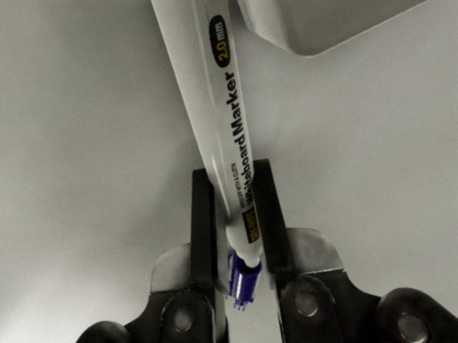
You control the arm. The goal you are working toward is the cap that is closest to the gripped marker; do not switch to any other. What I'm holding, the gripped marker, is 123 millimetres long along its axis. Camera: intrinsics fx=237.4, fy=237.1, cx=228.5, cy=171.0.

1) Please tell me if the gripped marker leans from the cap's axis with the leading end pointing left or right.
right

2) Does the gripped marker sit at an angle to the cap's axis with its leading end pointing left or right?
right

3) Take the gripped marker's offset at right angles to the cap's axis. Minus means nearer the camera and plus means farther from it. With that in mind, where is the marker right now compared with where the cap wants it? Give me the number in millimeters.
-7.3 mm

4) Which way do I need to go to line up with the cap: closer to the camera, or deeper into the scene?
Deeper into the scene.

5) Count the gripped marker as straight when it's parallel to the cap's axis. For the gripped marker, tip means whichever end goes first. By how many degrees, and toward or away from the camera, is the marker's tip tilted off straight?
10.8 degrees, away from the camera.

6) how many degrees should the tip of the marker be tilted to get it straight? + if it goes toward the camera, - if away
+10.8°
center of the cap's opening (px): (248, 263)
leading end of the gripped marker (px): (253, 267)
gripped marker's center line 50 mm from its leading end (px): (238, 204)
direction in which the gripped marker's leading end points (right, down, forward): [0.18, 0.73, 0.65]
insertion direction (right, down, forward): [-0.07, 0.82, 0.57]

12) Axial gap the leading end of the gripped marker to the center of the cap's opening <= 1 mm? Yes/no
no
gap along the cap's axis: 8.4 mm
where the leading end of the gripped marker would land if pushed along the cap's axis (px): (251, 276)
